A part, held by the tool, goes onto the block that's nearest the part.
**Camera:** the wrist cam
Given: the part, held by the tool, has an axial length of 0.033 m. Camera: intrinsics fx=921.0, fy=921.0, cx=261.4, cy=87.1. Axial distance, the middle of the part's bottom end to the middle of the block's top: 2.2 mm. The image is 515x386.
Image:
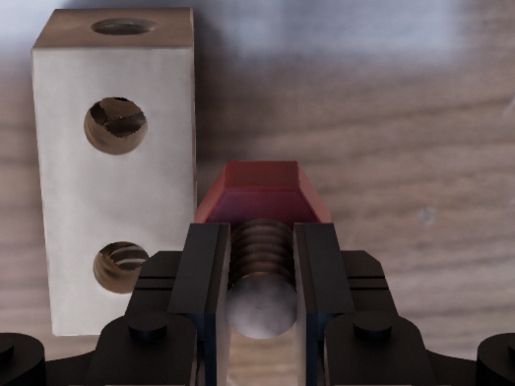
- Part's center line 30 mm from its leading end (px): (261, 301)
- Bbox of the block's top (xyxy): [28, 45, 199, 338]
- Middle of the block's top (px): (119, 199)
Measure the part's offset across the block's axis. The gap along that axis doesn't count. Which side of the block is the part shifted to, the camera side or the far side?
The far side, 2 mm.
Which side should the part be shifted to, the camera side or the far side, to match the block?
The camera side, 2 mm.
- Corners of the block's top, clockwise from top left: (28, 47), (193, 45), (199, 332), (51, 338)
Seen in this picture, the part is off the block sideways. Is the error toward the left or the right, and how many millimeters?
Toward the right, 27 mm
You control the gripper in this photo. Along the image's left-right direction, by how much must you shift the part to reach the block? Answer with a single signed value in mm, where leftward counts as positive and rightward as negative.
+27 mm
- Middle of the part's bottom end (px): (262, 212)
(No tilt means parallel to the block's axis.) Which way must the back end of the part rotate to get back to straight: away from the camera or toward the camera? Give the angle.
Toward the camera, 2°
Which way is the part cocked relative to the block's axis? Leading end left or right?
Right
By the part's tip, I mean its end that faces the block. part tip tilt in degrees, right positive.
4
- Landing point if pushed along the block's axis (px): (261, 207)
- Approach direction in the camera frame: [-0.07, -0.32, 0.94]
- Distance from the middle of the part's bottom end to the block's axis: 28 mm
